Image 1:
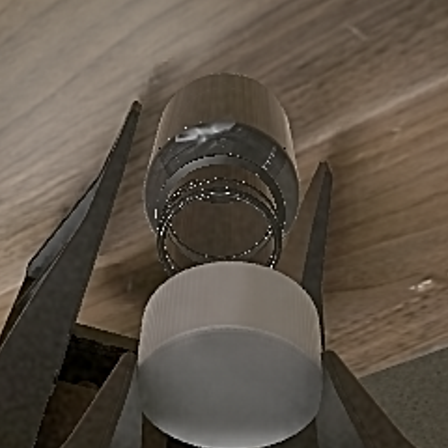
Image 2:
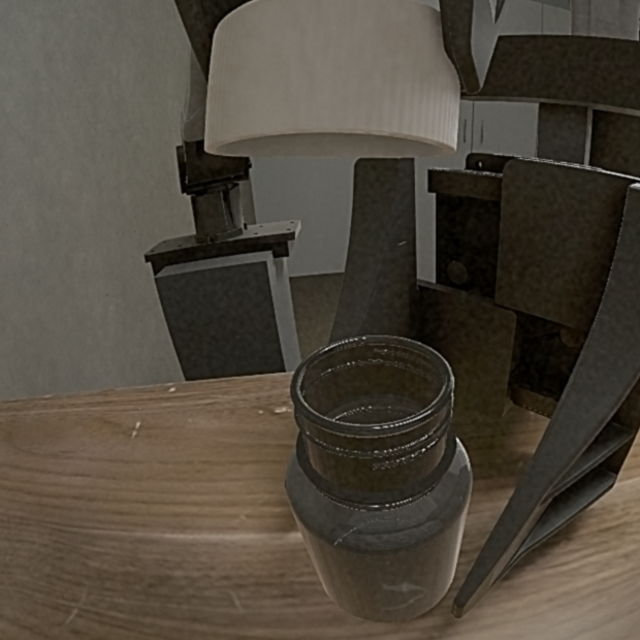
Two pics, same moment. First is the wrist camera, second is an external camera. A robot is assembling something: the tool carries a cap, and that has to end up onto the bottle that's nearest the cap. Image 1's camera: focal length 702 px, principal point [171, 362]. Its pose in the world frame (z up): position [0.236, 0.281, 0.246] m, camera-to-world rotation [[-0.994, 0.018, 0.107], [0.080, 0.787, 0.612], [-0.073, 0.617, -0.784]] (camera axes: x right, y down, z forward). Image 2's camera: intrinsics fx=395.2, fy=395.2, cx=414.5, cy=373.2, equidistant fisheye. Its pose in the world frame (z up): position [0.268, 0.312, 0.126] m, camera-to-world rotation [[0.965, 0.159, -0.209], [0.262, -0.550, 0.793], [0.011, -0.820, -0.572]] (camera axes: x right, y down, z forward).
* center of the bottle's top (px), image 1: [218, 247]
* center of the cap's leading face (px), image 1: [229, 329]
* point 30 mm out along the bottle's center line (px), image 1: [216, 311]
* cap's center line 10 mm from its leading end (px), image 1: [229, 364]
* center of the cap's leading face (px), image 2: [330, 147]
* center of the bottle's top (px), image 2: [371, 374]
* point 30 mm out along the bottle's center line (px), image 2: [363, 224]
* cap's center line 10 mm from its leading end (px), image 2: [334, 86]
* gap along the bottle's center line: 43.3 mm
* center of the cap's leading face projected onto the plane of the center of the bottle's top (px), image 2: [347, 383]
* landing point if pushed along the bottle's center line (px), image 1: [231, 233]
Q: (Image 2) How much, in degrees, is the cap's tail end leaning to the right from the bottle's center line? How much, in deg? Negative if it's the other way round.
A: 4.4
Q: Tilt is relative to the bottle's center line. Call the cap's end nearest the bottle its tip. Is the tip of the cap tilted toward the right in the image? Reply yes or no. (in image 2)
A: no
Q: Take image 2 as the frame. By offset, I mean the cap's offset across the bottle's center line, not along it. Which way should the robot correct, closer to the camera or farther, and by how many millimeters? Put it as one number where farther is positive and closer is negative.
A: +2.3 mm
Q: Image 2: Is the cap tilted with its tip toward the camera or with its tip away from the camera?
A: It's tilted 7.9° with its tip toward the camera.
